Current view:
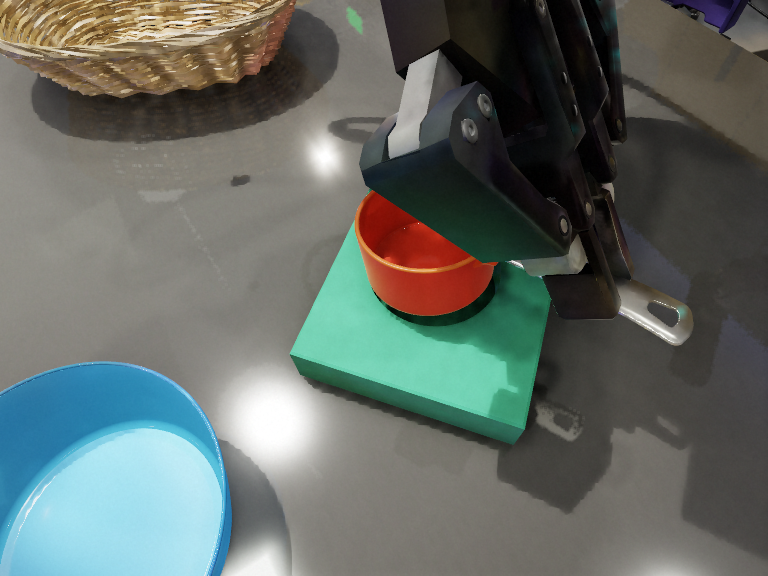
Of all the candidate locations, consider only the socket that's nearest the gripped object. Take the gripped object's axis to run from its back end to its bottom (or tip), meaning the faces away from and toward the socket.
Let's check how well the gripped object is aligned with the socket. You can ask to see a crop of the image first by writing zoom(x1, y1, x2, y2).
zoom(280, 130, 550, 400)
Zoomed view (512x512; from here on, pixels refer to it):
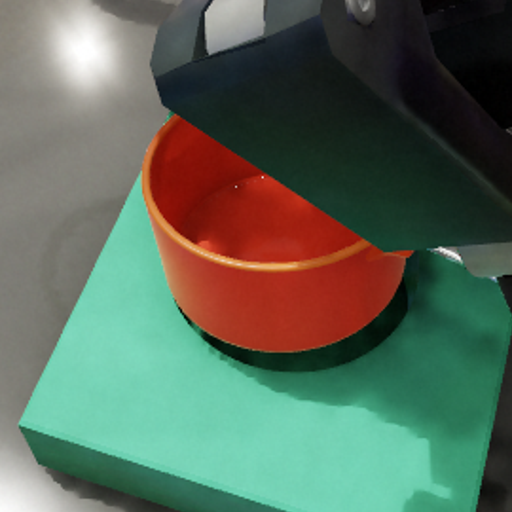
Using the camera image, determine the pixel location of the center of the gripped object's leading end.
x=281, y=260
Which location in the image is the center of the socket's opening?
x=290, y=258
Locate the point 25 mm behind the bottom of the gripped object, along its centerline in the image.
x=279, y=187
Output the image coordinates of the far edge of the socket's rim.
x=297, y=159
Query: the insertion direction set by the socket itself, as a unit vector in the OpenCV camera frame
[0.05, 0.52, 0.85]
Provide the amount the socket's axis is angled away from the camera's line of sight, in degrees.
34 degrees
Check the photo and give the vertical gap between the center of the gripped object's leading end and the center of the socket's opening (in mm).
4.0 mm
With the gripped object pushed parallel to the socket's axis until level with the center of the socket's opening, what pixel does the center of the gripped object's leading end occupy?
x=281, y=269
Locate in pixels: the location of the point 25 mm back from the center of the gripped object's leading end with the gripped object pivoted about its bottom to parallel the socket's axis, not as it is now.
x=285, y=198
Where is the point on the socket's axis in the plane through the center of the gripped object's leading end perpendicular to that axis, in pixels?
x=291, y=249
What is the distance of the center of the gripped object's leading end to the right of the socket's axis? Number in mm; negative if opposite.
-2.3
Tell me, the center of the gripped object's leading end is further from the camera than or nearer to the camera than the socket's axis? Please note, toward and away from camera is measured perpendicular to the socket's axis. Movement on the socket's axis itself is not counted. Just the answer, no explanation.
Nearer
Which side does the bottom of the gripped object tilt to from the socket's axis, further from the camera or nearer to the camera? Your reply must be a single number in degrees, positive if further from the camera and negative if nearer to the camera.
-8
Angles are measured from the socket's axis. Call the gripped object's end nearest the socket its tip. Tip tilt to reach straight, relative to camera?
8° away from the camera.
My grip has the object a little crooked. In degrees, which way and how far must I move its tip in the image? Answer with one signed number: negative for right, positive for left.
4°
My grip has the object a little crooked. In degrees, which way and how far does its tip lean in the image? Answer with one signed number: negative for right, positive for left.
-4°
